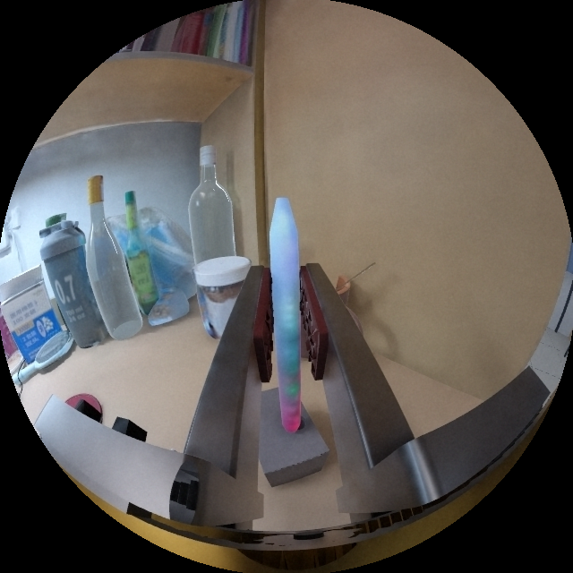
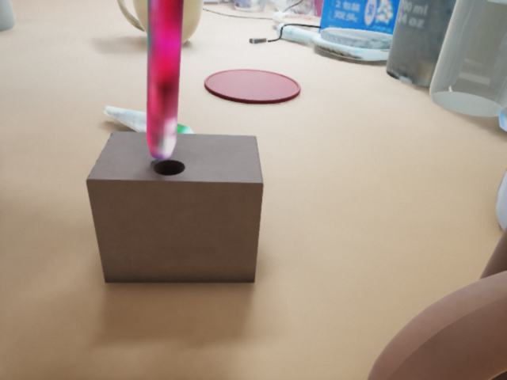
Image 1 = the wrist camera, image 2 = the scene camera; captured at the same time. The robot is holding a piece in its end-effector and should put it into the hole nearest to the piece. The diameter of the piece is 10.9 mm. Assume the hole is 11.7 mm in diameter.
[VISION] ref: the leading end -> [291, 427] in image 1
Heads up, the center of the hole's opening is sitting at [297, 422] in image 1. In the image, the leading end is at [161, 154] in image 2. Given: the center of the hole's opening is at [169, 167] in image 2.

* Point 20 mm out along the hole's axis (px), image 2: [166, 118]
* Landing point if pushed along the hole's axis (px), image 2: [161, 160]
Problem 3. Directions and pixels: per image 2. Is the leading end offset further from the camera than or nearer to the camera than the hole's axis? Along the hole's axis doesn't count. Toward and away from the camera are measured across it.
Further
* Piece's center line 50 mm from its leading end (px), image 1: [289, 372]
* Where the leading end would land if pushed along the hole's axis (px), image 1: [291, 429]
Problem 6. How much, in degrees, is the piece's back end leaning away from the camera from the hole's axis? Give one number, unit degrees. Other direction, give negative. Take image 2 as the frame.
-2
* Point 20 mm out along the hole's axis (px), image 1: [297, 407]
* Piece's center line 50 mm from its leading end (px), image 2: [165, 16]
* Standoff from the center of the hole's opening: 2.7 mm
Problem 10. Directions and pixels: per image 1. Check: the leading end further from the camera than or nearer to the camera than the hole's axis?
Nearer
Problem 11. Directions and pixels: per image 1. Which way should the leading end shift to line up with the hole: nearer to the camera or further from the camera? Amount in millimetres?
Further, 5.4 mm
